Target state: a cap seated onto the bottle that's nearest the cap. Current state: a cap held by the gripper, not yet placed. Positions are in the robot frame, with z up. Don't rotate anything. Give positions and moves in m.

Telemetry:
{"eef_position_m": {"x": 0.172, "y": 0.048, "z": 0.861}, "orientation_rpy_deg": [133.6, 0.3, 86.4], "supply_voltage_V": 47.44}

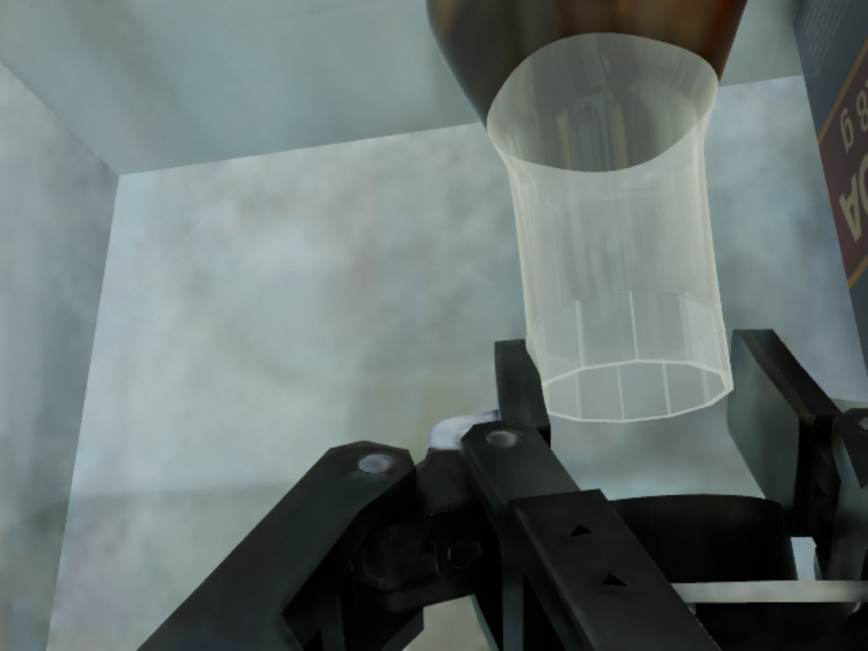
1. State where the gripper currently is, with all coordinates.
{"x": 0.172, "y": 0.048, "z": 0.861}
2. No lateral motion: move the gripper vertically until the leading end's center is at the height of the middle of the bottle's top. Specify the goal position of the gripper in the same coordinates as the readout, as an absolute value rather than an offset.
{"x": 0.172, "y": 0.048, "z": 0.840}
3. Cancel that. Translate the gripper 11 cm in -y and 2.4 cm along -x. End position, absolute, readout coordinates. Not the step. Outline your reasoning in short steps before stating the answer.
Now at {"x": 0.172, "y": 0.048, "z": 0.861}
Move by {"x": -0.024, "y": -0.110, "z": 0.000}
x: 0.172 - 0.024 = 0.148
y: 0.048 - 0.110 = -0.062
z: 0.861 + 0.000 = 0.861
Answer: {"x": 0.148, "y": -0.062, "z": 0.861}
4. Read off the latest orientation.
[133.6, 0.3, 86.4]
